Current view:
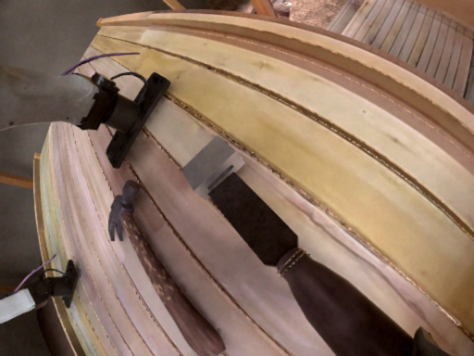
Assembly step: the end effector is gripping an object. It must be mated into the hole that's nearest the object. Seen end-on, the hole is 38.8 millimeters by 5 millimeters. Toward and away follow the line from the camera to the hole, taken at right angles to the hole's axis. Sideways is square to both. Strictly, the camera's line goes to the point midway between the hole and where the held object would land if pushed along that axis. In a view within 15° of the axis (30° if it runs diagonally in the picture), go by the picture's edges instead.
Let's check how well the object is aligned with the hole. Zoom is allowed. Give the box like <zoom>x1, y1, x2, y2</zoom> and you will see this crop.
<zoom>150, 130, 310, 290</zoom>
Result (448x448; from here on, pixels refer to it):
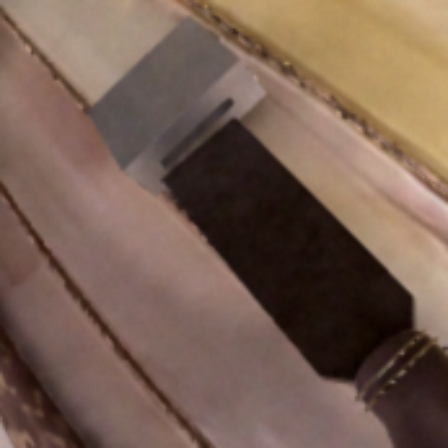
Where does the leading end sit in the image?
(197, 148)
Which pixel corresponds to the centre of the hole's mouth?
(196, 133)
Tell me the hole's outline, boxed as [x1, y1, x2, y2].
[157, 95, 236, 170]
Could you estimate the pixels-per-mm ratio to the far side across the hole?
2.0
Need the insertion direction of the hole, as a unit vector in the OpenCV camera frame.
[-0.48, -0.49, 0.73]
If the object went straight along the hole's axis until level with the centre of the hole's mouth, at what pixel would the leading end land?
(193, 143)
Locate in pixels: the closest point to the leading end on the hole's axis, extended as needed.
(201, 138)
